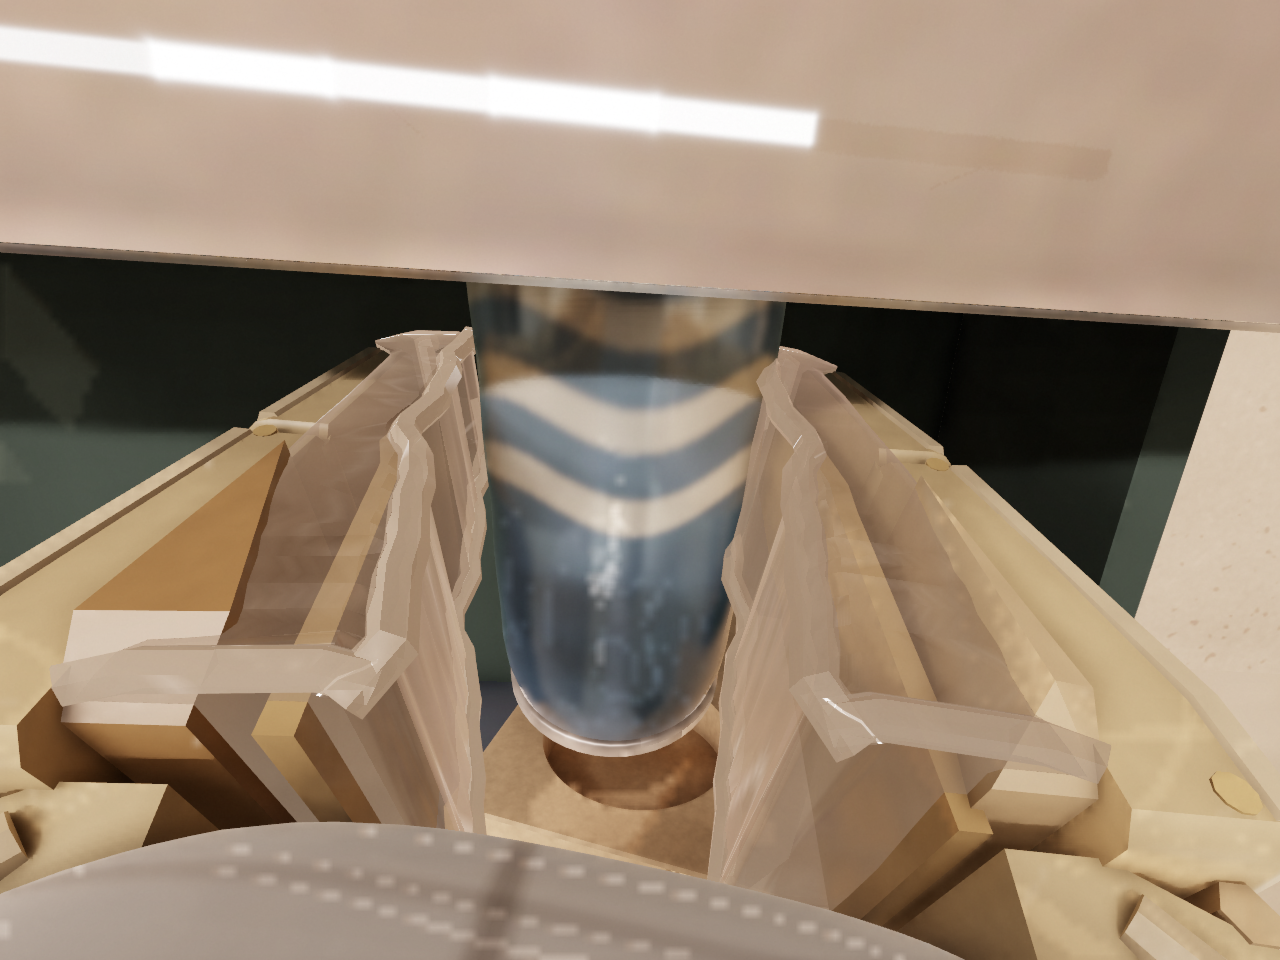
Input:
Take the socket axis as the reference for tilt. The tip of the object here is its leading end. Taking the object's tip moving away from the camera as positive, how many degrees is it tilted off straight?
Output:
14°
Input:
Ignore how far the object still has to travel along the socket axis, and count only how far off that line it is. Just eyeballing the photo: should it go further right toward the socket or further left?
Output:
It should go further right.
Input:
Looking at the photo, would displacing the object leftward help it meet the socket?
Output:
No
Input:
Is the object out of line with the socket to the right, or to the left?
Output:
left
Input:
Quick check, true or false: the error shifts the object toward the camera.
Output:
True
